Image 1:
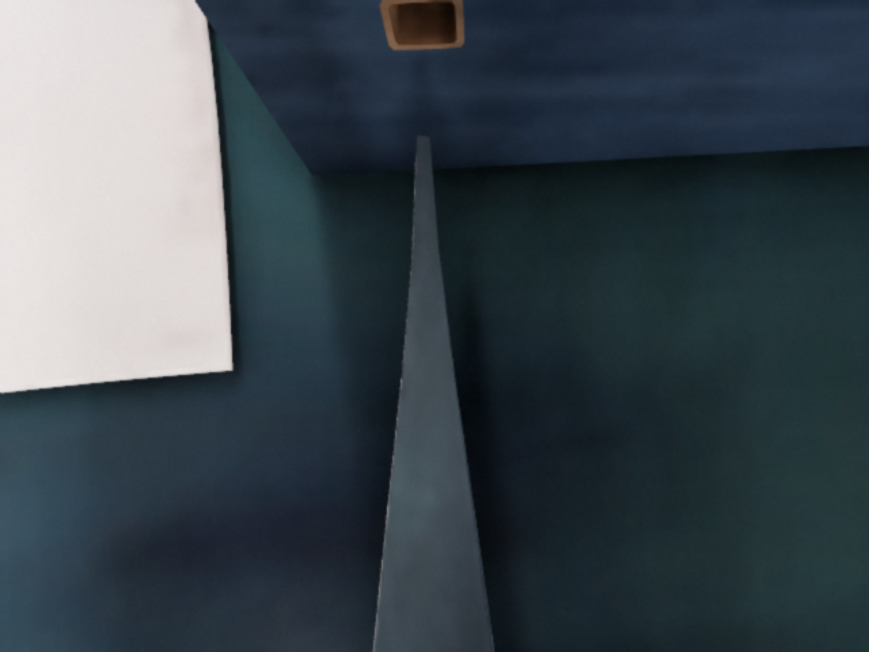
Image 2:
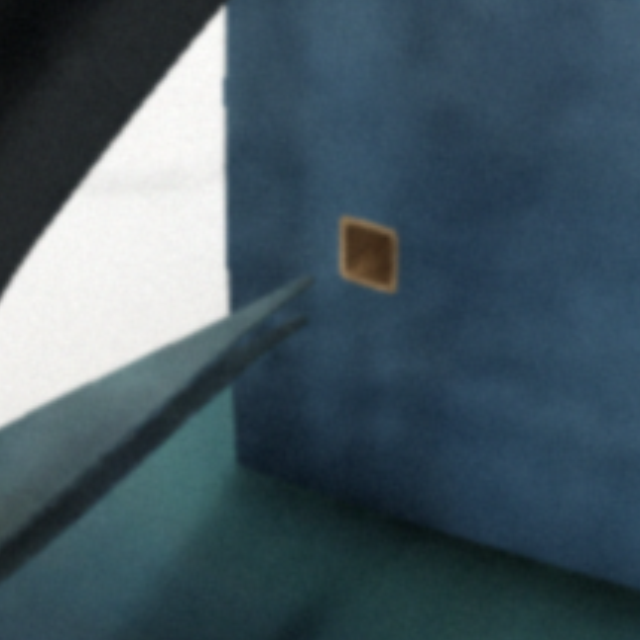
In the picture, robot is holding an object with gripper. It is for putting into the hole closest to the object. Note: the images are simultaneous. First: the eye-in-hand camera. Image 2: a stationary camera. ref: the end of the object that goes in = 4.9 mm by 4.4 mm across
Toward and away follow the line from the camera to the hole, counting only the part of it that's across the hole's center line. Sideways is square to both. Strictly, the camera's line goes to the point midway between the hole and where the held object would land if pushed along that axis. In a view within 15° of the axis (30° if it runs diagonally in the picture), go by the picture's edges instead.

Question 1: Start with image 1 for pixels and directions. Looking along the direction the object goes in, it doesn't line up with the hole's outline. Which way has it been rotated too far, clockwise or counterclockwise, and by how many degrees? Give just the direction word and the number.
clockwise 7
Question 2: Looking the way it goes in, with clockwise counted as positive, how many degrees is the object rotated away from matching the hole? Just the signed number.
+7
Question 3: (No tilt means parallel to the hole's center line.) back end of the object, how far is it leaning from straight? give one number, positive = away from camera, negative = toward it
-5°
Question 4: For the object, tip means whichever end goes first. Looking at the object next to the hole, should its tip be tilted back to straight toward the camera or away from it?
Its tip should be tilted back toward the camera.
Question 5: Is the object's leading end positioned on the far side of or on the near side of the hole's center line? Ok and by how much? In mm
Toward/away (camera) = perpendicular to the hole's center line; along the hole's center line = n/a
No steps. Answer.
0 mm
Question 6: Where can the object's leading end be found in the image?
(422, 151)
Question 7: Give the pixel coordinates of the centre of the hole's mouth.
(424, 24)
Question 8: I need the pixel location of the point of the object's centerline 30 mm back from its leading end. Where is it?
(429, 553)
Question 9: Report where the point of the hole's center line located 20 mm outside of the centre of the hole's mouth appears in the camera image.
(430, 265)
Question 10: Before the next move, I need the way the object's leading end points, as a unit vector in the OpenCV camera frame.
[-0.02, -0.97, 0.24]
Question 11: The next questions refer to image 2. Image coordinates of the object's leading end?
(307, 300)
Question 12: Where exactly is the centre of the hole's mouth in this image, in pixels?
(368, 254)
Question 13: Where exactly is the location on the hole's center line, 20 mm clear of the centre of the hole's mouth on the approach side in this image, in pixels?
(256, 343)
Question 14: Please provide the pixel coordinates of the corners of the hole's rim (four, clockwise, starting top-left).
(345, 222), (392, 233), (391, 287), (345, 274)
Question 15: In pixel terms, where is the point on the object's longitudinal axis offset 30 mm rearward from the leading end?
(105, 428)
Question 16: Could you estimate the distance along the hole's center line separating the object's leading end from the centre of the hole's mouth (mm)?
11 mm
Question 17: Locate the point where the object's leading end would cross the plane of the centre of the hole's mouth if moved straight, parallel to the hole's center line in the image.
(364, 255)
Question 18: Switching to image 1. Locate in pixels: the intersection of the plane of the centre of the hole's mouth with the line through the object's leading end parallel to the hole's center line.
(418, 26)
